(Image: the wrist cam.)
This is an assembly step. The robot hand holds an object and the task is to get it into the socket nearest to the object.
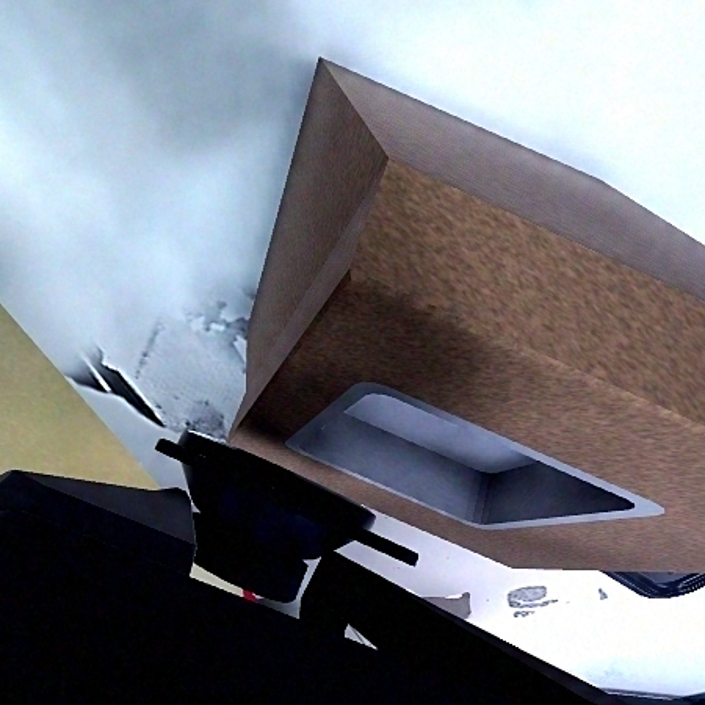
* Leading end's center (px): [279, 468]
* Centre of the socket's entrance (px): [436, 471]
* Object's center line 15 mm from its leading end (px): [252, 531]
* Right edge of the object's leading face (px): [378, 511]
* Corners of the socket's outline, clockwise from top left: [295, 447], [374, 389], [647, 507], [477, 525]
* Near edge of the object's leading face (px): [264, 456]
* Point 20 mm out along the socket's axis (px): [415, 560]
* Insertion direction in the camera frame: [0.35, -0.85, 0.39]
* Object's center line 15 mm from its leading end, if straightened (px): [256, 532]
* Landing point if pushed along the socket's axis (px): [295, 423]
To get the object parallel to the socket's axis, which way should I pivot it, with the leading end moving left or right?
Left
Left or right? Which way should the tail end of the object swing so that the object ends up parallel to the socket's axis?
Right
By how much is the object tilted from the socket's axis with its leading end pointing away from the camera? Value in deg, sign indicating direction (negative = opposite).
-10
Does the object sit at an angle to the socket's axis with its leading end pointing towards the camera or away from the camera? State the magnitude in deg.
10 deg towards
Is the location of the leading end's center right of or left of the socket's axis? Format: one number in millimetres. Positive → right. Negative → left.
-33.4
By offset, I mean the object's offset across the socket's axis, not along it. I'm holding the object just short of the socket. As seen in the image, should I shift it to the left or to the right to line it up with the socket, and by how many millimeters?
To the right, 33.4 mm
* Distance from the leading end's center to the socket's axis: 33.5 mm
